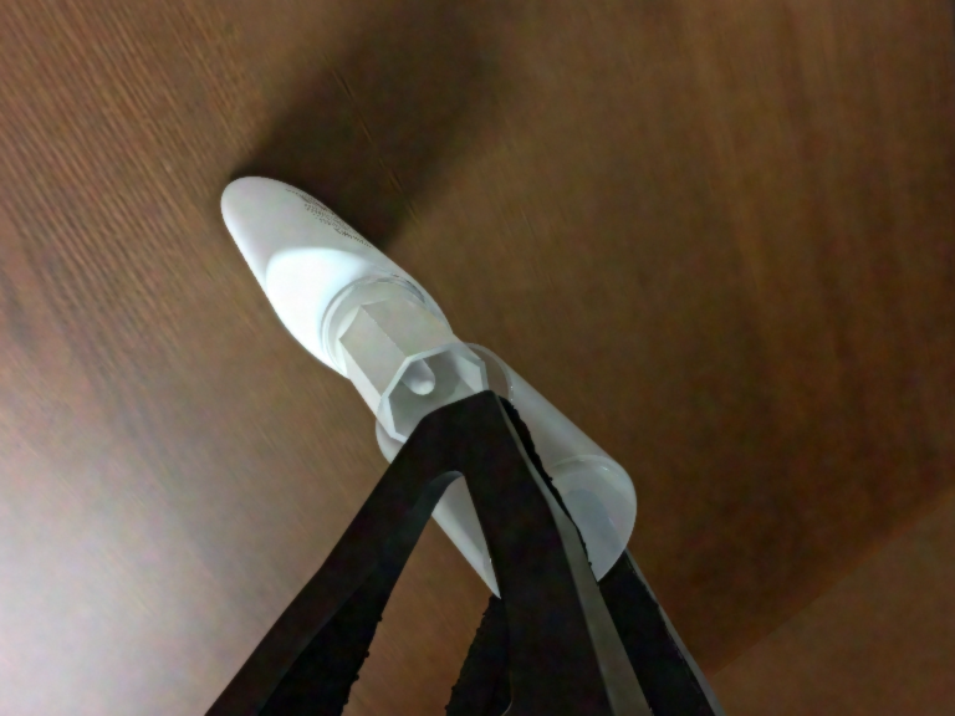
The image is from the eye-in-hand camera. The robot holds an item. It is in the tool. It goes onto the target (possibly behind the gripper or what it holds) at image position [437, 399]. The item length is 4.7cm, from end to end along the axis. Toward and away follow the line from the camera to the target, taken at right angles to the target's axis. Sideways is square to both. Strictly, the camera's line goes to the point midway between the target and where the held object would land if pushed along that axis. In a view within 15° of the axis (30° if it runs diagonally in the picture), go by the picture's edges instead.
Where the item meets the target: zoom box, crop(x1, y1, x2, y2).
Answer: crop(300, 280, 530, 510)
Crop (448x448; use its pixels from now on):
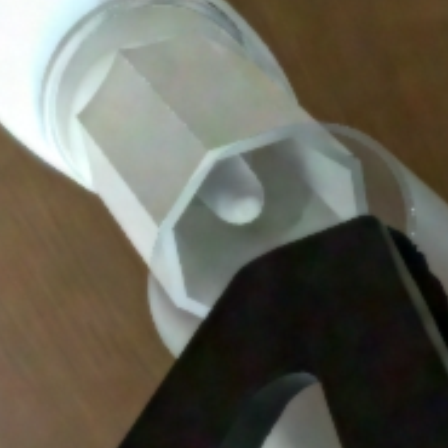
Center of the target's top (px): (269, 233)
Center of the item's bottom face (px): (285, 256)
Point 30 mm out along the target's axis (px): (380, 360)
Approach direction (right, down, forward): [-0.40, -0.37, 0.84]
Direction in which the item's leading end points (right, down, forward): [-0.46, -0.40, 0.80]
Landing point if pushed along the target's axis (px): (259, 226)

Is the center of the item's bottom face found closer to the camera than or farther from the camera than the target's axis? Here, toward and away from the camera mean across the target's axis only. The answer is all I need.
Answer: Closer

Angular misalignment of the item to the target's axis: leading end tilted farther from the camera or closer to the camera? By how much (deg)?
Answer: 4° closer
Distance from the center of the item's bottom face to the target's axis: 1.6 mm
